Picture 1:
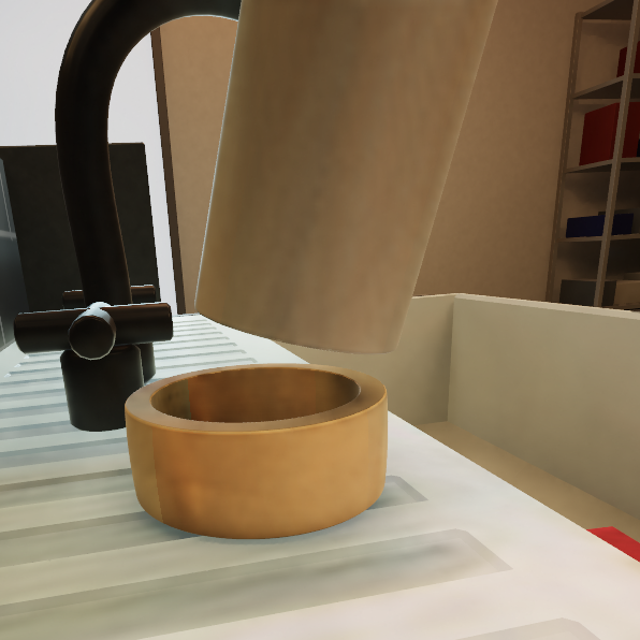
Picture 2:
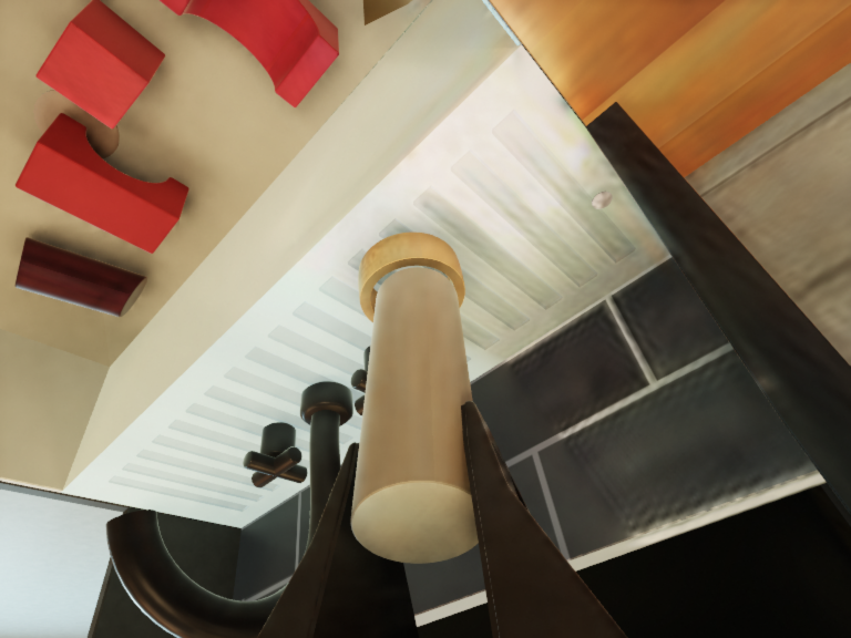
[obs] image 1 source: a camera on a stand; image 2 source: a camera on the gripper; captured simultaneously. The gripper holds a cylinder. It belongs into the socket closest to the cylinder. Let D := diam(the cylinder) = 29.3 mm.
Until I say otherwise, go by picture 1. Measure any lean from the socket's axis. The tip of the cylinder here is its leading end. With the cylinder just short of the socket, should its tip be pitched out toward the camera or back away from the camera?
Out toward the camera
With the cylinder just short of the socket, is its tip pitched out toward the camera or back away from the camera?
Back away from the camera
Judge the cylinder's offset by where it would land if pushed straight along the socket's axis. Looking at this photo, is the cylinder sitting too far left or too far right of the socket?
It's sitting too far right.
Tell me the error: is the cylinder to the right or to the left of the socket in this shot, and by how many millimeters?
To the right, 6.4 millimeters
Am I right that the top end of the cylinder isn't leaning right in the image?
No
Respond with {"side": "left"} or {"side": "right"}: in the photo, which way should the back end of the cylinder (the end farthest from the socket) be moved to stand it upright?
{"side": "left"}
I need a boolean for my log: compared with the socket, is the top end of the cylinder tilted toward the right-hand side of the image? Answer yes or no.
yes
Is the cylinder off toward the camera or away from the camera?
toward the camera
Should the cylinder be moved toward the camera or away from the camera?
away from the camera
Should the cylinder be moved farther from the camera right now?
Yes
